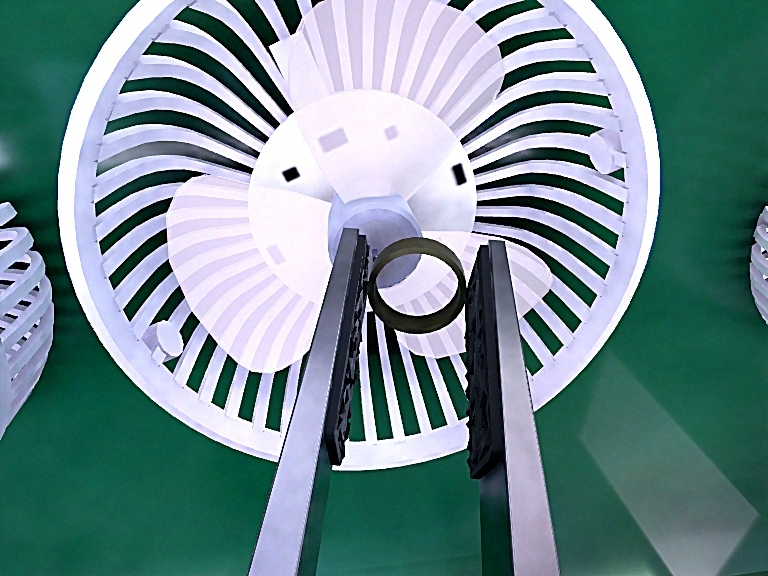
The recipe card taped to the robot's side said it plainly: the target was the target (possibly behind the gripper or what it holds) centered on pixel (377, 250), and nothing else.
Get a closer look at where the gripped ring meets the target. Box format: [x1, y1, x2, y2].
[260, 120, 550, 410]
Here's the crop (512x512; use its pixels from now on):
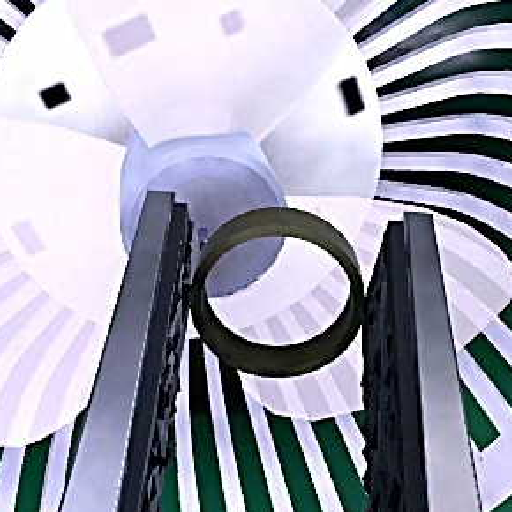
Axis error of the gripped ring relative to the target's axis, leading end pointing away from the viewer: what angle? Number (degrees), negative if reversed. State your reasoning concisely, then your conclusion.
Leading end at [277, 284]
10 mm back along its center line: [276, 313]
If it were straight, that would be at [288, 313]
The difference has a component of 3.5 px toward the viewer
At about 5.29 px/mm, that's 3.5 / 5.29 = 0.7 mm
Its tail end leans asin(0.7 / 10) = 4° that way, so its leading end points away from the viewer
Answer: 4
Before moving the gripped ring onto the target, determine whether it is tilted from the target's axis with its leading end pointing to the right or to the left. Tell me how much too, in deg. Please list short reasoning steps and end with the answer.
Leading end at [277, 284]
10 mm back along its center line: [276, 313]
If it were straight, that would be at [288, 313]
The difference has a component of 11.6 px to the left
At about 6.28 px/mm, that's 11.6 / 6.28 = 1.8 mm
Its tail end leans asin(1.8 / 10) = 10° that way, so its leading end points to the right
Answer: 10 degrees right
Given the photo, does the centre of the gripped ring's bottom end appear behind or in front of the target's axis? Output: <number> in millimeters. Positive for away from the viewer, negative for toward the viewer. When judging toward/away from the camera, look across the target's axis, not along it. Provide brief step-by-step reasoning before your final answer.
Leading end at [277, 284], target at [206, 230]
Gap along the axis ≈ 10.2 mm
Pushed straight on, it lands at [266, 258]
Its miss has a component of 45.1 px away from the viewer
Scale that way ≈ 4.98 px/mm
Offset = 45.1 / 4.98 = 9.1 mm
Answer: 9.1
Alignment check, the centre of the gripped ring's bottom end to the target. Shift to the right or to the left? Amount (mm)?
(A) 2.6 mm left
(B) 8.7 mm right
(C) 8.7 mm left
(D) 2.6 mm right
C
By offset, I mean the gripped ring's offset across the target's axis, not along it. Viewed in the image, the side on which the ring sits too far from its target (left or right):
Right
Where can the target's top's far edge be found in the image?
[230, 297]
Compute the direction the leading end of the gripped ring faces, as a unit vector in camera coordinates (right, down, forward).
[0.08, -0.48, 0.87]
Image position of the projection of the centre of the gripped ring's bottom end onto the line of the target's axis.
[213, 255]
